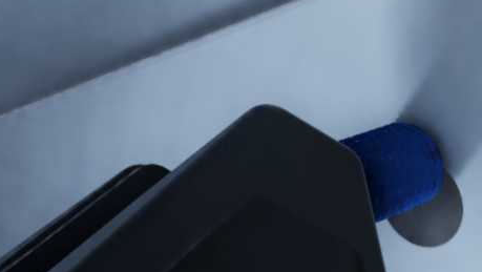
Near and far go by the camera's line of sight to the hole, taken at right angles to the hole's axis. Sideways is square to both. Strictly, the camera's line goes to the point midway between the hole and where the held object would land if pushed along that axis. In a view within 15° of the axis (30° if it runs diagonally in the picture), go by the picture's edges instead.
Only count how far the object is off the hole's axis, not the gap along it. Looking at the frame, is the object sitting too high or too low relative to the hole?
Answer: Too high
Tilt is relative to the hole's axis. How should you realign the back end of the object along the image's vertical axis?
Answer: Tilt it down
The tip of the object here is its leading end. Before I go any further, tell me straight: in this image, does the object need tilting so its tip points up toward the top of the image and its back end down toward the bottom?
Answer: Yes
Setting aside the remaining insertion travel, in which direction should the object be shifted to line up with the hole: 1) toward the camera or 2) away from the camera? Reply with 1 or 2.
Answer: 2
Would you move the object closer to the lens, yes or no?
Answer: No
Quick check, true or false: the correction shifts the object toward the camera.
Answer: False
